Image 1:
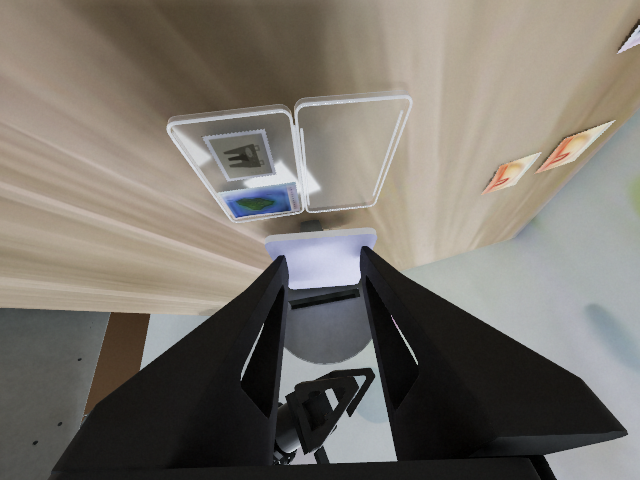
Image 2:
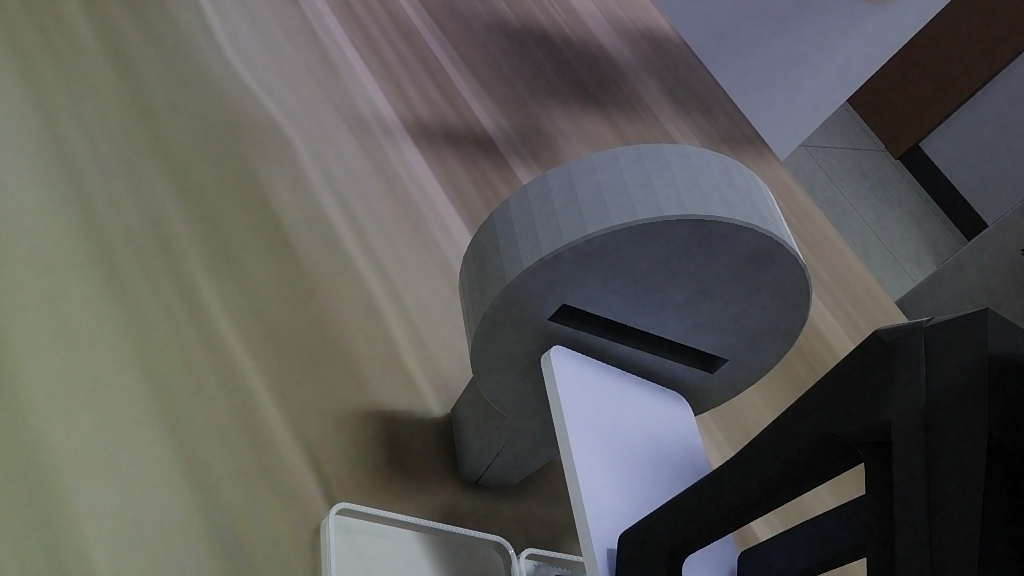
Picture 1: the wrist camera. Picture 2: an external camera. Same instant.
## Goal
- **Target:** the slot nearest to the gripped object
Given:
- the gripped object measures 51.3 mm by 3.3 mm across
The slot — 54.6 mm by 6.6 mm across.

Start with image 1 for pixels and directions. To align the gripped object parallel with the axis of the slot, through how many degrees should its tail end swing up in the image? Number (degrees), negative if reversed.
-1
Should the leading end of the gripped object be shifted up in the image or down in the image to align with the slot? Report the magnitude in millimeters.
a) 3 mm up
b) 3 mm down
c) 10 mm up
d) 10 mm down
d
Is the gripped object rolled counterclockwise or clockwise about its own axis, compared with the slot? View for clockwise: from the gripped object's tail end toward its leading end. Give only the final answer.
Clockwise
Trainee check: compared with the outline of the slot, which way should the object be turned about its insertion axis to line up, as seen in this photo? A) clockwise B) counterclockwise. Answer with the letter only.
B
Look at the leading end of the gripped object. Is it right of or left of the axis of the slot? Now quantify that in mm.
0 mm
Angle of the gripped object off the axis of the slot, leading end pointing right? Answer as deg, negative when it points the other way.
+2
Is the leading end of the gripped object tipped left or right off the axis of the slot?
Right
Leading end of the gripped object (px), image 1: (323, 284)
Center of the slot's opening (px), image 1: (324, 299)
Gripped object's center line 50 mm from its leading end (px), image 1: (322, 258)
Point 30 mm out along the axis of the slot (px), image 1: (324, 289)
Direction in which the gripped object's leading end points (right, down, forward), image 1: [0.04, 0.48, 0.87]
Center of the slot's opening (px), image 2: (642, 341)
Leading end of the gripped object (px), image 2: (616, 373)
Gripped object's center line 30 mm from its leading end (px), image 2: (646, 480)
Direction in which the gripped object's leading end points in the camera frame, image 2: [-0.16, -0.77, 0.62]
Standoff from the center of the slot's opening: 4 mm
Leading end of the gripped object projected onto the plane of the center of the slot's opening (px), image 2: (613, 362)
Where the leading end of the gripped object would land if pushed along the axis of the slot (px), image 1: (323, 286)
